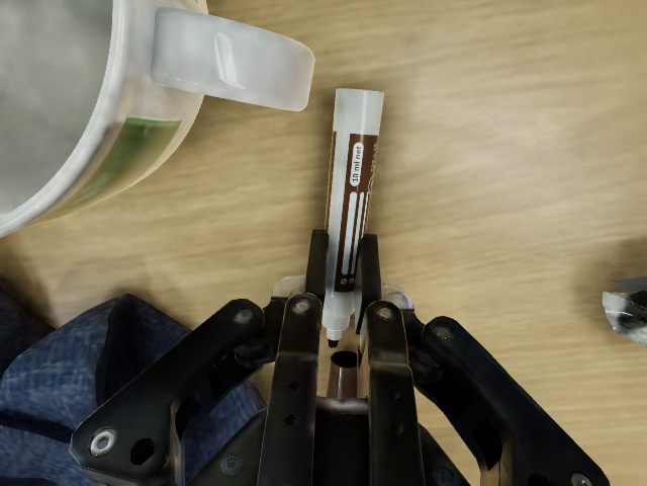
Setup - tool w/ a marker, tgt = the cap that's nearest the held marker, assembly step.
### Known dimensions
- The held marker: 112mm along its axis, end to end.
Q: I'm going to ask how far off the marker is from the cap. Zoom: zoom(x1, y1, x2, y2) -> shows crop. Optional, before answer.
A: zoom(270, 280, 380, 390)
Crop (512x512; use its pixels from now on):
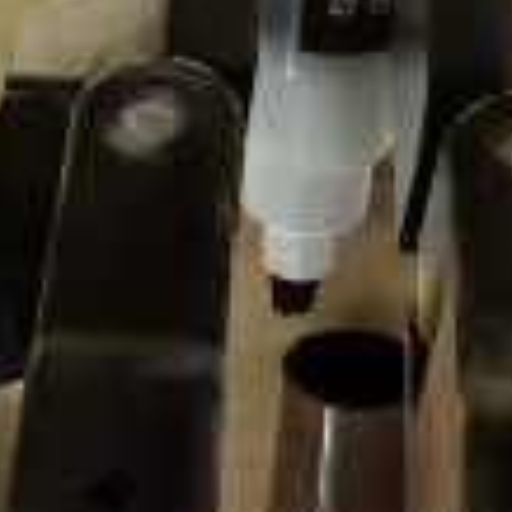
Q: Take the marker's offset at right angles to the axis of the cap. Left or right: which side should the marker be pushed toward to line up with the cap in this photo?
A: right
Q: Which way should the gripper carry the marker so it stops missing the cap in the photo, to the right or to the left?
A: It should carry it to the right.
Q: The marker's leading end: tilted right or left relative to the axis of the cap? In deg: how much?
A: 3.3° left
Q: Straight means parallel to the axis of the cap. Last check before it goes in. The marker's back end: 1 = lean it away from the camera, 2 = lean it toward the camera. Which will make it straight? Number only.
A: 1
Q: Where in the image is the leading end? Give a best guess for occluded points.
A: (293, 318)
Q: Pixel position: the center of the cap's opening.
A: (356, 366)
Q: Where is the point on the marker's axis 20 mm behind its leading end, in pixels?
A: (312, 138)
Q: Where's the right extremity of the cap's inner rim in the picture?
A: (425, 371)
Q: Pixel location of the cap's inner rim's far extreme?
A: (356, 329)
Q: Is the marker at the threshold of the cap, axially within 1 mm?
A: no
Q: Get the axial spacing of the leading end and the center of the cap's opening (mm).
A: 4.8
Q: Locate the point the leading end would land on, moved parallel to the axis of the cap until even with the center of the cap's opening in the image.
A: (291, 361)
